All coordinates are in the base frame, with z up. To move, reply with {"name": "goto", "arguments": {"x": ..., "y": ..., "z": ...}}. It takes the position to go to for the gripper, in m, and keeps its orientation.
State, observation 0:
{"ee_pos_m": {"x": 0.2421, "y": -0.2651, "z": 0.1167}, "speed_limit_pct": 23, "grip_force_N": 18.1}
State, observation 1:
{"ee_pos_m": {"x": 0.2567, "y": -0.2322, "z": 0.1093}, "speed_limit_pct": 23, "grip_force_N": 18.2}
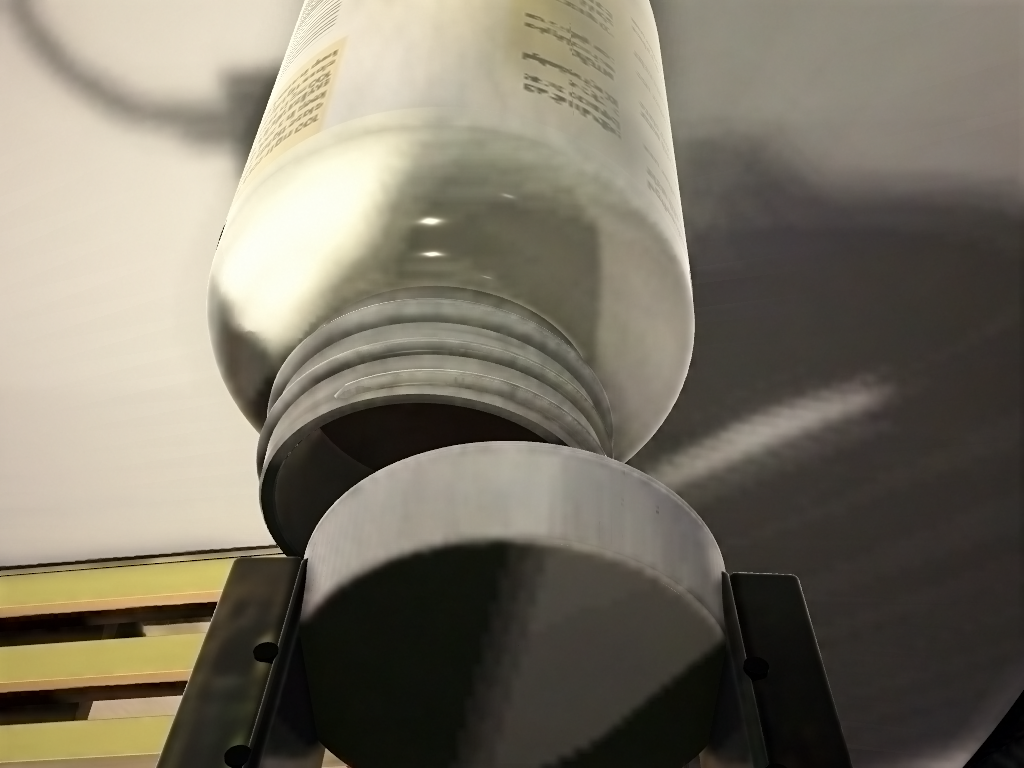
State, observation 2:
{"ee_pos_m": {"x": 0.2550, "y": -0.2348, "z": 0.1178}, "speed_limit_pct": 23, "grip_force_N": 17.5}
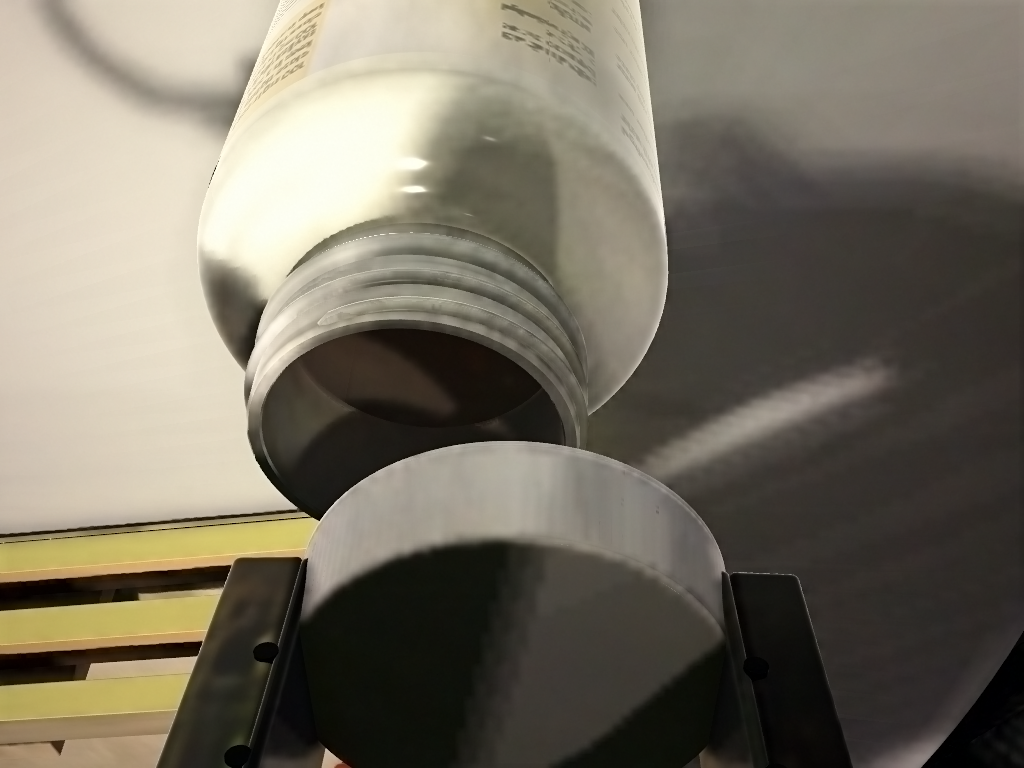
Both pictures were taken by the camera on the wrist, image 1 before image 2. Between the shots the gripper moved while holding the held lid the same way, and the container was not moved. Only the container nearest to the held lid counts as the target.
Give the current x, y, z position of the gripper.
{"x": 0.2550, "y": -0.2348, "z": 0.1178}

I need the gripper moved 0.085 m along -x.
{"name": "goto", "arguments": {"x": 0.1700, "y": -0.2348, "z": 0.1178}}

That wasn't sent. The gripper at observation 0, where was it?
{"x": 0.2421, "y": -0.2651, "z": 0.1167}

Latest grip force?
17.5 N
